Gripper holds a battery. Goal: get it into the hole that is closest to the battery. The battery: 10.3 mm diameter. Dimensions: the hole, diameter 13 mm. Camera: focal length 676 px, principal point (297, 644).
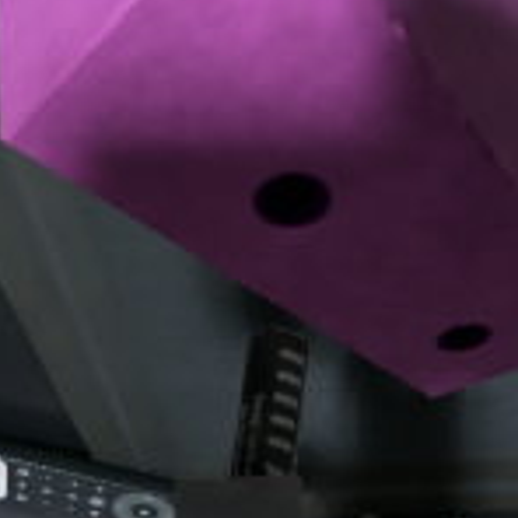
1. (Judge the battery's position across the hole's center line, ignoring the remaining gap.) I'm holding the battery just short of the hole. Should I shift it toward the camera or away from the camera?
I should shift it away from the camera.
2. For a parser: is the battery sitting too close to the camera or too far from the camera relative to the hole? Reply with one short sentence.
It is too close to the camera.
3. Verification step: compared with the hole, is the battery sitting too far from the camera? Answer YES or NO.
NO
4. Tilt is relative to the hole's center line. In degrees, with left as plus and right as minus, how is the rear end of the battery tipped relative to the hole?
+10°
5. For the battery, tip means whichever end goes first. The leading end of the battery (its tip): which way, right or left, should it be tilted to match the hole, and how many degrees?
Left, 10°
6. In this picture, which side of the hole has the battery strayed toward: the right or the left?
It has strayed toward the left.
